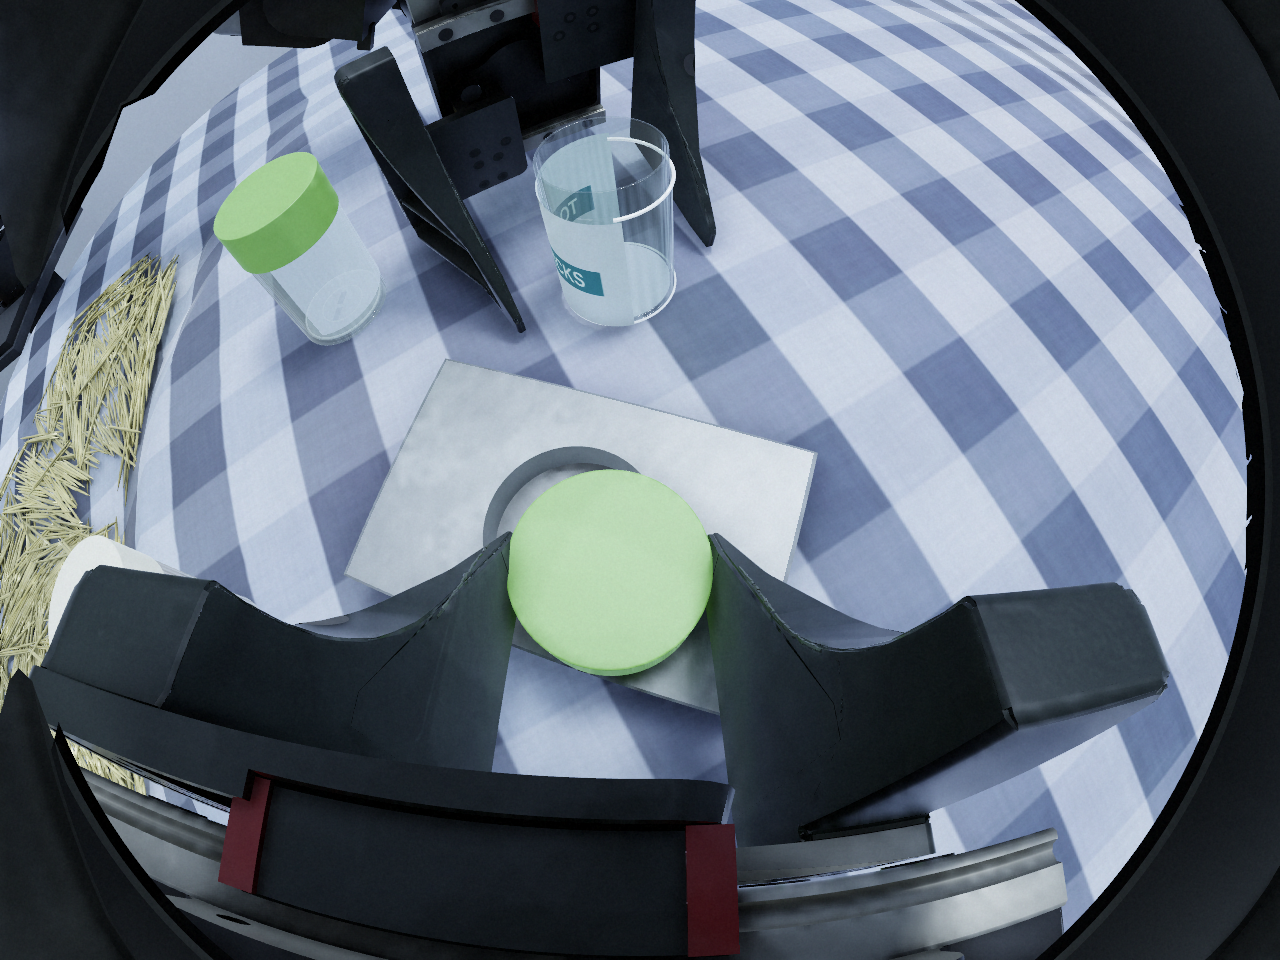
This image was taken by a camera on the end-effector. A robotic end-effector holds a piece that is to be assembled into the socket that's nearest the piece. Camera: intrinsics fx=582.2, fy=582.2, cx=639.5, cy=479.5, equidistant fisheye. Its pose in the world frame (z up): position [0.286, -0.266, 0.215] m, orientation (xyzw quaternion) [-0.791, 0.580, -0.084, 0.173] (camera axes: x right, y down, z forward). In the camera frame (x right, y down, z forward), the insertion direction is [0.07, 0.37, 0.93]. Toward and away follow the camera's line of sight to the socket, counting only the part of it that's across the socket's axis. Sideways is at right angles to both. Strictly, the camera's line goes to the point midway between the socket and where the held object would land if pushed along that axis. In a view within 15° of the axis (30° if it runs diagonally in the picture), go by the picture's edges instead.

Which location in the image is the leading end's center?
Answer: [611, 584]
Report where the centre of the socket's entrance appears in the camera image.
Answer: [569, 529]
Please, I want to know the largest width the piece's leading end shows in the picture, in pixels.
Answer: 181 px
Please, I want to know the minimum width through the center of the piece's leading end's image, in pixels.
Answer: 175 px
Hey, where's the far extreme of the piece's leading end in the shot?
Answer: [566, 511]
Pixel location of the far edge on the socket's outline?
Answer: [528, 459]
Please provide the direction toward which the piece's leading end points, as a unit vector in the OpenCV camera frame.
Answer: [-0.02, 0.39, 0.92]
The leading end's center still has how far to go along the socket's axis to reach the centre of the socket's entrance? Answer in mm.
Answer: 5.6 mm
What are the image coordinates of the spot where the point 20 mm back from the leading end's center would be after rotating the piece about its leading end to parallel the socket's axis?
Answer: [601, 568]
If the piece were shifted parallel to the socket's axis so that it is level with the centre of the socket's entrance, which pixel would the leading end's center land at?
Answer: [613, 588]
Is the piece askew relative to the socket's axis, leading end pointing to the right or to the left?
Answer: left
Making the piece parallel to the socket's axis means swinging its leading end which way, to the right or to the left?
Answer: right
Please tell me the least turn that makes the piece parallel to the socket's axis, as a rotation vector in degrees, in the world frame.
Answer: [-4, -2, 0]
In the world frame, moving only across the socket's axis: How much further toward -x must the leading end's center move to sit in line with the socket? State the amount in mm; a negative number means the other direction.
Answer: -12.6
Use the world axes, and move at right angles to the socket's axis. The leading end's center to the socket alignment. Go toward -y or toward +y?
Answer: +y
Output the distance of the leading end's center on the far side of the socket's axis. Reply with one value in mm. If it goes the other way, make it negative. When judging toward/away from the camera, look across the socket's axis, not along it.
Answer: -21.9
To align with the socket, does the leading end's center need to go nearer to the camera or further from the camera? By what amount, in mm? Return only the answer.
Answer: further, 21.9 mm
